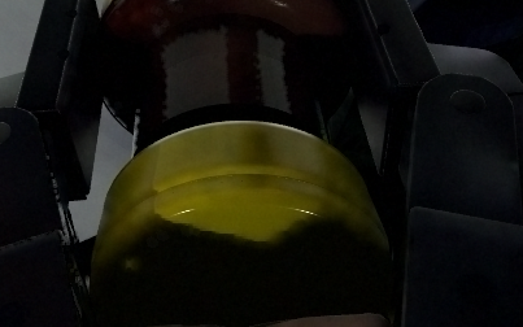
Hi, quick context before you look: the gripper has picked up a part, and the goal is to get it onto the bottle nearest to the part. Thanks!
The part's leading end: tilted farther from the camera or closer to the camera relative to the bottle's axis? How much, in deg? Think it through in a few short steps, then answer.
If it were straight, the part would be seen about 55° from end-on
It's seen about 48° from end-on
Its back end leans 55 - 48 = 7° closer to the camera, so its leading end points farther from the camera
Final answer: 7° farther

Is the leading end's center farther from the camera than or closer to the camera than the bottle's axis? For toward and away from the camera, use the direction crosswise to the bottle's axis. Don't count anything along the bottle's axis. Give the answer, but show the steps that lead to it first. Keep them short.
Leading end at [236, 225], bottle at [231, 175]
Gap along the axis ≈ 10.0 mm
Pushed straight on, it lands at [232, 172]
Its miss has a component of 2.7 px closer to the camera
Scale that way ≈ 3.99 px/mm
Offset = 2.7 / 3.99 = 0.7 mm
Final answer: closer

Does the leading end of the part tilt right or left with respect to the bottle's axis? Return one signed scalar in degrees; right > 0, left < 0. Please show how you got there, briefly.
Leading end at [236, 225]
10 mm back along its center line: [240, 282]
If it were straight, that would be at [240, 287]
The difference has a component of 0.4 px right
At about 7.4 px/mm, that's 0.4 / 7.4 = 0.1 mm
Its back end leans asin(0.1 / 10) = 1° that way, so its leading end points left
Final answer: -1
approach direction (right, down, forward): [-0.01, -0.66, 0.75]
